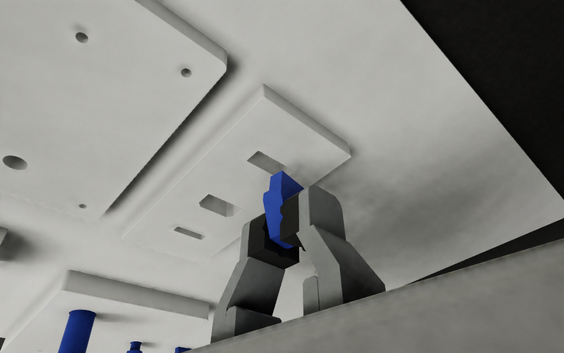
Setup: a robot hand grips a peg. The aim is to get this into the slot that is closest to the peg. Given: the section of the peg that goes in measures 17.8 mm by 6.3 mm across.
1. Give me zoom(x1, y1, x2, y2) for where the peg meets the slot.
zoom(220, 100, 360, 240)
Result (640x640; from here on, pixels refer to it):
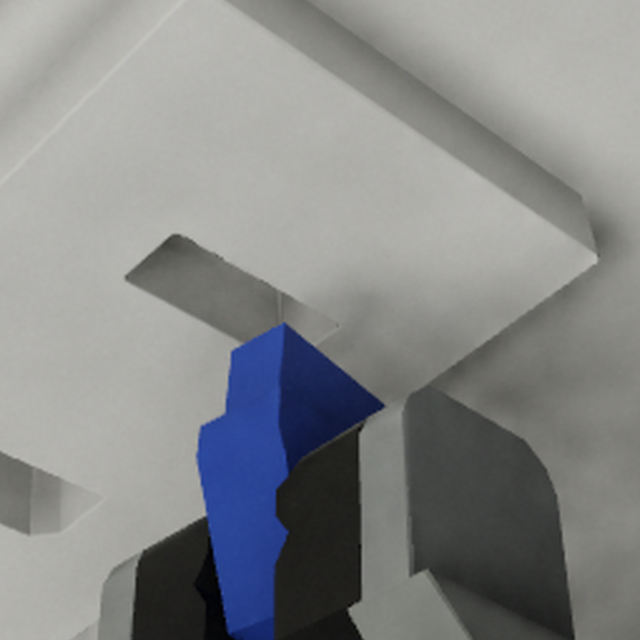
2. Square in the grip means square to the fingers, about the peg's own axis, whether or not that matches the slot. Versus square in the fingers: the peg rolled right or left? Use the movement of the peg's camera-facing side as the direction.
right
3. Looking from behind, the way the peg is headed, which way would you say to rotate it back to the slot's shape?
Counterclockwise.
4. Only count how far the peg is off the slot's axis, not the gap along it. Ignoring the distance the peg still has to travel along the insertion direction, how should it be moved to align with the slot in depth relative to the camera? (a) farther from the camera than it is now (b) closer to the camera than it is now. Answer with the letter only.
b
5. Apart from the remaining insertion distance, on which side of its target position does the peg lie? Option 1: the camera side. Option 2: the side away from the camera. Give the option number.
2
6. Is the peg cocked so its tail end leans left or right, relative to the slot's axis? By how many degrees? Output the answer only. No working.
left, 8°
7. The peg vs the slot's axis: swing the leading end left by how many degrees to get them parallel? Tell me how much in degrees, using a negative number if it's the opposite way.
8
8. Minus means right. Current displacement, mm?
-7 mm
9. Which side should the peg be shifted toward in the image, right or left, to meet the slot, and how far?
Left, 7 mm
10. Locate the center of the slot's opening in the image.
x=234, y=303
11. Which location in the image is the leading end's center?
x=322, y=388
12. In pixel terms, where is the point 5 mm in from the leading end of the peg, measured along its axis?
x=319, y=432
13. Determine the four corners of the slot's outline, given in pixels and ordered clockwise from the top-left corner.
x=121, y=280, x=175, y=232, x=341, y=325, x=287, y=367
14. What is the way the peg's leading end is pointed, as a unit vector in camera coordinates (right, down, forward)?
[0.06, -0.76, 0.65]
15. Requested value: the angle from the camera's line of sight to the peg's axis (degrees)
51°
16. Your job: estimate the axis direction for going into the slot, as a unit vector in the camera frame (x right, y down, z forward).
[-0.08, -0.75, 0.65]
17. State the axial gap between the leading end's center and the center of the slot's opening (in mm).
11 mm
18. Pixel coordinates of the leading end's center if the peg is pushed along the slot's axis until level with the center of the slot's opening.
x=311, y=302
